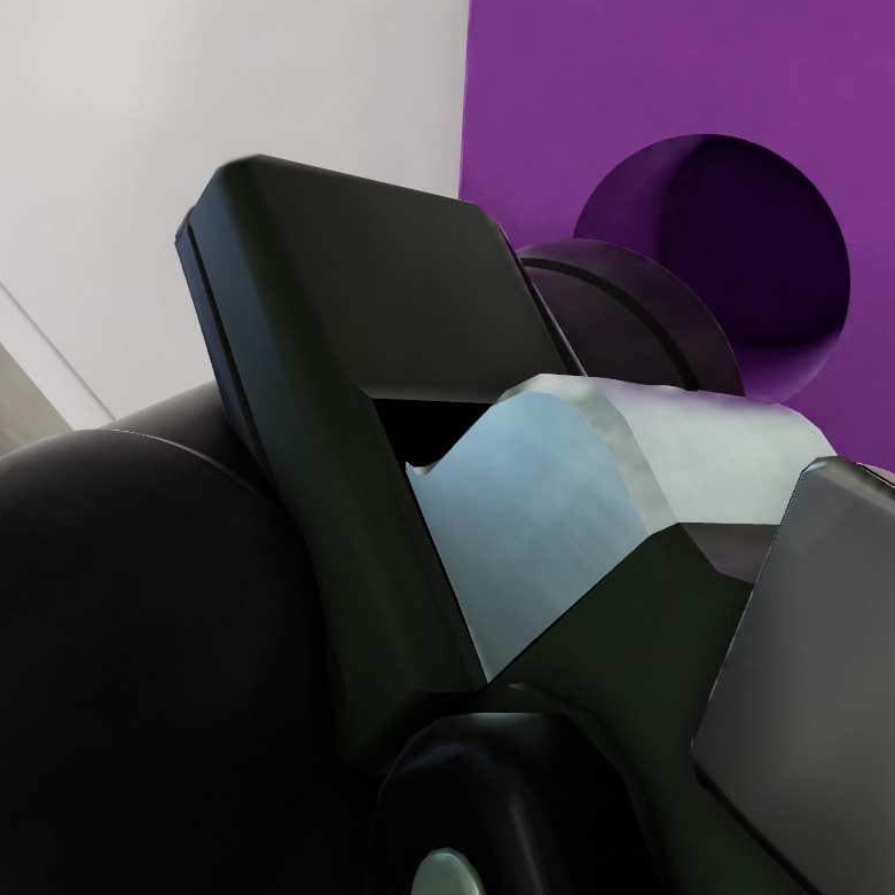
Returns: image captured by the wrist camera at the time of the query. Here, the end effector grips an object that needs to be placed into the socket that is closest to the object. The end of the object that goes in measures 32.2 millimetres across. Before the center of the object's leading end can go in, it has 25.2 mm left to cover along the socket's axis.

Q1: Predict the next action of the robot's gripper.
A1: Swing the object's tail end 3.6° right and 2.4° toward the top of the picture, pivoting on its leading end. Shift the object 4.0 mm right and 7.4 mm toward the top of the picture. Then guide it straight in.
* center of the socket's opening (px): (702, 280)
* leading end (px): (593, 398)
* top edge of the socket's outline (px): (707, 133)
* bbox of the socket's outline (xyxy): [569, 135, 849, 420]
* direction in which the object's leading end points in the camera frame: [0.44, -0.23, 0.87]
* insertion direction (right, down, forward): [0.39, -0.20, 0.90]
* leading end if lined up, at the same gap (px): (634, 327)
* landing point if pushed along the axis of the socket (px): (667, 341)
